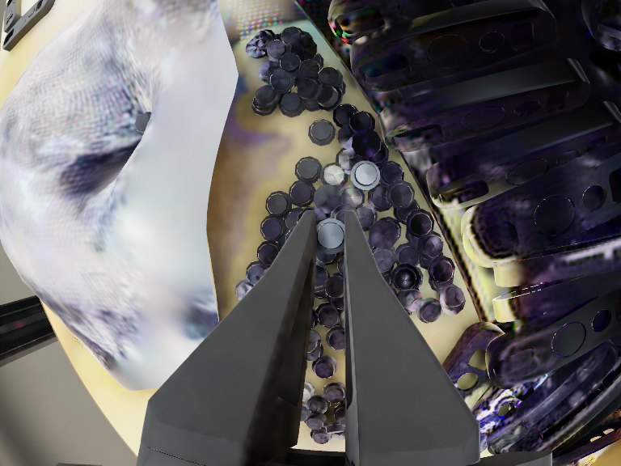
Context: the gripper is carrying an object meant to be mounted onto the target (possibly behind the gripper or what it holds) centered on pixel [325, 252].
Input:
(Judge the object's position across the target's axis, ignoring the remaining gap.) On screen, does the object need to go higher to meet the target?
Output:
No

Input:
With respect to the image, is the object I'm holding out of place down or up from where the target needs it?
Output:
up

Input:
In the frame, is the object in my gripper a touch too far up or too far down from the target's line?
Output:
up

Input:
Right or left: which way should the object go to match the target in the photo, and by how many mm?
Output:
Left, 3 mm
